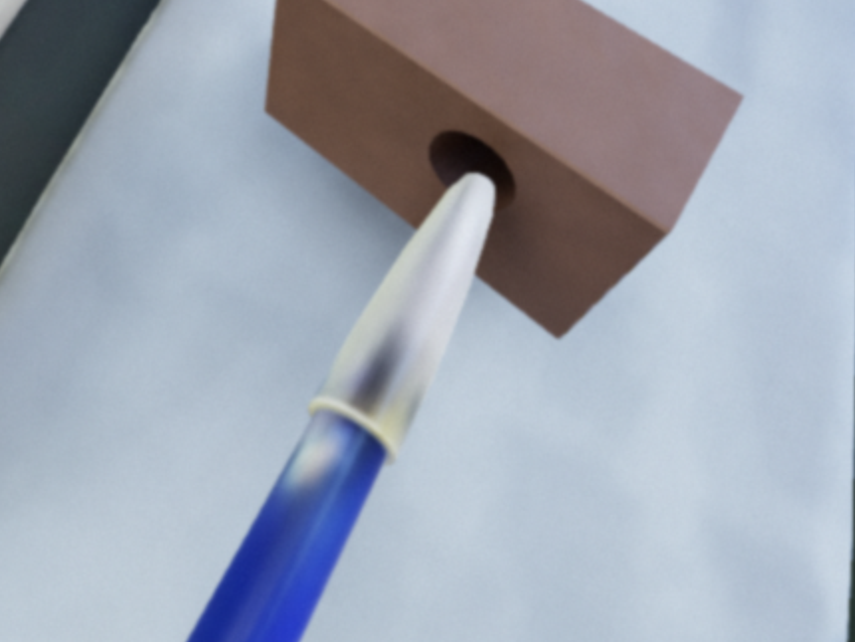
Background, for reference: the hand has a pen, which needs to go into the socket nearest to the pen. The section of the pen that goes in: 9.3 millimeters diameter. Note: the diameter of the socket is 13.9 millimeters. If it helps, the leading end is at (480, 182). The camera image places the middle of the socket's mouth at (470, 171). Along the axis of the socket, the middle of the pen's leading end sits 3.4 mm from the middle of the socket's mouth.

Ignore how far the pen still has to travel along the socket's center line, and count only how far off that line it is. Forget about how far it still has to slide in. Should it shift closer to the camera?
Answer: No
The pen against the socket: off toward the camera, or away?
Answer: toward the camera
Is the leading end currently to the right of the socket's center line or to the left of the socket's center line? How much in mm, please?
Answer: right, 1.9 mm
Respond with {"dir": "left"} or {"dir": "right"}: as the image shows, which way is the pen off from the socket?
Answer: {"dir": "right"}
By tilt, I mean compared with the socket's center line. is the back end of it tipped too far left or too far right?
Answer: right
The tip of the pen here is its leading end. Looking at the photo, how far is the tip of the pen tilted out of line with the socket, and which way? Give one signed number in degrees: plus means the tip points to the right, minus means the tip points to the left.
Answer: -9°
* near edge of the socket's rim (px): (490, 147)
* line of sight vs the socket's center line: 53°
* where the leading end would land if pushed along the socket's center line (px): (493, 166)
